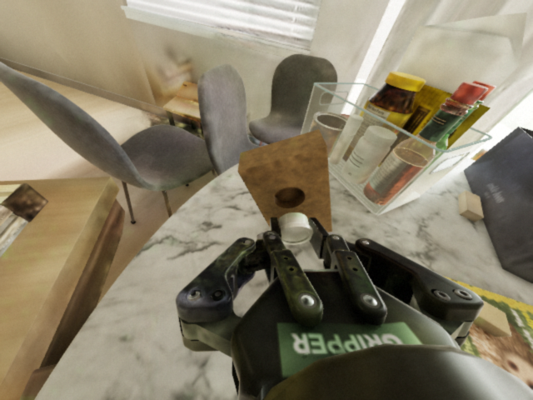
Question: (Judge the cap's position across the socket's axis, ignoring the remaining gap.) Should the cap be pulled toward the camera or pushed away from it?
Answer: pulled
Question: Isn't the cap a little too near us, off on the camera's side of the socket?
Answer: No
